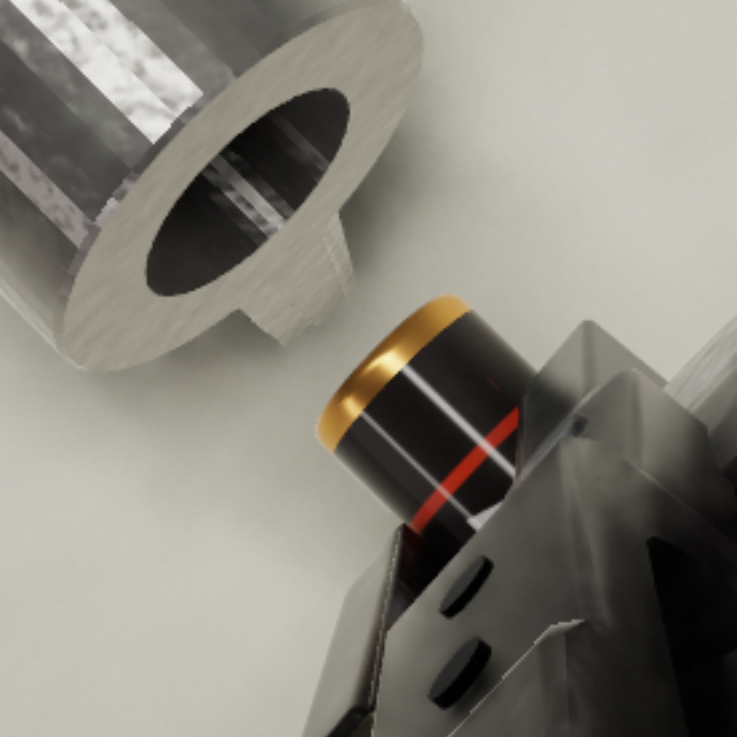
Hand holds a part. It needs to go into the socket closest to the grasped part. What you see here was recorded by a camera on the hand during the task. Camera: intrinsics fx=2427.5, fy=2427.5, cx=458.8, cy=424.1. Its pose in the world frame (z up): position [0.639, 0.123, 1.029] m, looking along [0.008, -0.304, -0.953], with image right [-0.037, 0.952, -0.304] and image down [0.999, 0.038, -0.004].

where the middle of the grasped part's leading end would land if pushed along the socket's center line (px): [224, 205]
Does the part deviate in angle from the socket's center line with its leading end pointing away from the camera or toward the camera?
toward
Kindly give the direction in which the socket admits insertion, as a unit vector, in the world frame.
[-0.66, -0.76, 0.00]
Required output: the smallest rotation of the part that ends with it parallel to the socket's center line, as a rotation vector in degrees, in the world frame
[6, -5, 1]
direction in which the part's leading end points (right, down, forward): [-0.71, -0.69, 0.10]
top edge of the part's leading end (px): [452, 285]
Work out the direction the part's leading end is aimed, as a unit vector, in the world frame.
[-0.67, -0.74, 0.13]
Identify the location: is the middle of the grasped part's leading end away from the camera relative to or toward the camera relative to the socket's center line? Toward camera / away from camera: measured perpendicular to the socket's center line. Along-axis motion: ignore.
toward
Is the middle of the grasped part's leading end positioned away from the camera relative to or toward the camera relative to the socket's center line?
toward
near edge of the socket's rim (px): [212, 157]
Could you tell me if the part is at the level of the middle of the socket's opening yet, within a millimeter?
no
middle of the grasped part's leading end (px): [380, 359]
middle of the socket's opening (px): [249, 194]
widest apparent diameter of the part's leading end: 203 px
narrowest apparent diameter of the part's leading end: 29 px
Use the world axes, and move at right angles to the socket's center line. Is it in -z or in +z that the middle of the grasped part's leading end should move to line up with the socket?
-z
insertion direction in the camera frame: [-0.69, -0.68, 0.22]
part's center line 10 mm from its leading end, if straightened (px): [481, 459]
